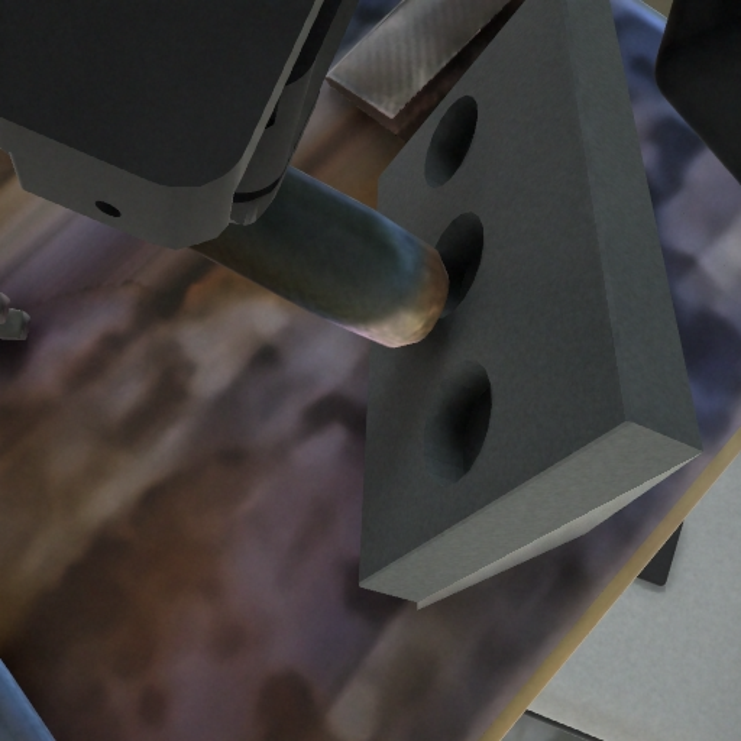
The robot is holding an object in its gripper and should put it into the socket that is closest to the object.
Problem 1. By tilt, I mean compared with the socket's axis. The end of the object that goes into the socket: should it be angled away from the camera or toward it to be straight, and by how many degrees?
Away from the camera, 5°
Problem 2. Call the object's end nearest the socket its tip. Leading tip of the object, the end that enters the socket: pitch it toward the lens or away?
Away
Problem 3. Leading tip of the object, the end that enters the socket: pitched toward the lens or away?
Toward the lens
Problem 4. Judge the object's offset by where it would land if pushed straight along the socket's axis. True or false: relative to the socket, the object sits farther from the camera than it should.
False
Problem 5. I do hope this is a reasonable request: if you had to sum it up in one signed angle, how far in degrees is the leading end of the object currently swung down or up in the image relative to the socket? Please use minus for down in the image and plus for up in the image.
-4°
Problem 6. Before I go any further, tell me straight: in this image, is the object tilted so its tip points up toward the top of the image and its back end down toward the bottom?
No
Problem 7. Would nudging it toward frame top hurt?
No
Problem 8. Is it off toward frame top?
No
